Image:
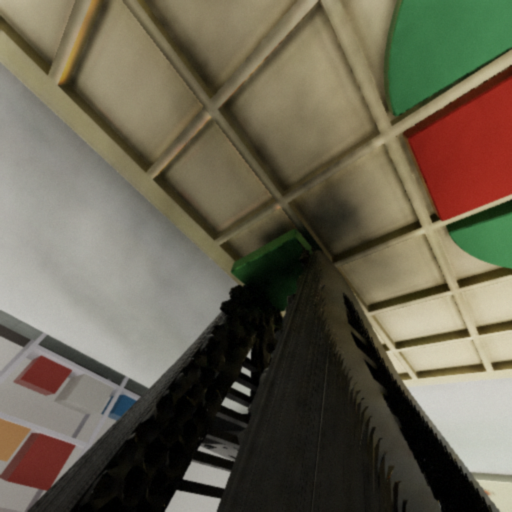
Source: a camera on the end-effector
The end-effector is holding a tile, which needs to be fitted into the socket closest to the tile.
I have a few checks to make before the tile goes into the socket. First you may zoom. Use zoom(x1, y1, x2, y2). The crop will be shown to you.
zoom(140, 130, 380, 370)
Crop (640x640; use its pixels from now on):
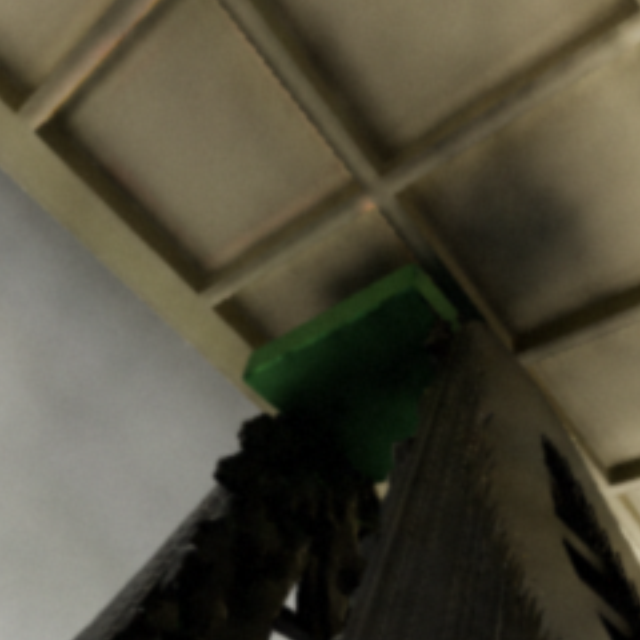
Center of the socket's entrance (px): (351, 334)
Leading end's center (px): (388, 376)
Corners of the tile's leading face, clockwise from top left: (247, 353), (414, 259), (533, 400), (369, 462)
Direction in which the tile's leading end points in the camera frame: [0.16, -0.66, 0.73]
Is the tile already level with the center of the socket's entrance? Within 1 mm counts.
No
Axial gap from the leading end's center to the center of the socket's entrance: 4.9 mm
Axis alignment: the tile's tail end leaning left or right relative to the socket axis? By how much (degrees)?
1° right
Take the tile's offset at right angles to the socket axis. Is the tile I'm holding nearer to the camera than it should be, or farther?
It's farther than it should be.
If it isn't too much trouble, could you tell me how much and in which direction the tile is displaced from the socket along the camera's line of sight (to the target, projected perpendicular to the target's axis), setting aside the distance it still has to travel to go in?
1.6 mm away from the camera
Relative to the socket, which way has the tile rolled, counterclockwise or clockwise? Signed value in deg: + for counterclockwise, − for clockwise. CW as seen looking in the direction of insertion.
+1
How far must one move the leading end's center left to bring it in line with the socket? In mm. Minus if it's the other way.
+5.6
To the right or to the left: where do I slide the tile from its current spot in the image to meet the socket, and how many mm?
To the left, 5.6 mm
